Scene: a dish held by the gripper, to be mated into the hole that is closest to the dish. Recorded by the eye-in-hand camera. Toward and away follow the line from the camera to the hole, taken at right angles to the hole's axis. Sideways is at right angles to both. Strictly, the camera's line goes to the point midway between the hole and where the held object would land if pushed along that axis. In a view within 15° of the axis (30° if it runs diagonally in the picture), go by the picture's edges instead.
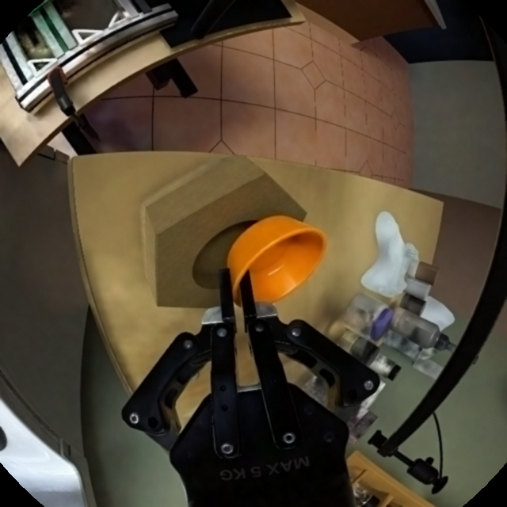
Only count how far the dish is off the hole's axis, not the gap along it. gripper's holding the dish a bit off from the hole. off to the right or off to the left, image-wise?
to the right
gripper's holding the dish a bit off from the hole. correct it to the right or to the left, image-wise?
to the left
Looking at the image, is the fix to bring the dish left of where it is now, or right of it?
The fix is to bring it left.
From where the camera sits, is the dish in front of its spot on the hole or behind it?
in front
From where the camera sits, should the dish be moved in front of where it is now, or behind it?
behind
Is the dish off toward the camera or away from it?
toward
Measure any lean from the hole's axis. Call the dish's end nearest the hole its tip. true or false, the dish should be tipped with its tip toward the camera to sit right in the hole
true
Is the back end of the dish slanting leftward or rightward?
It slants leftward.
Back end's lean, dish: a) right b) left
b
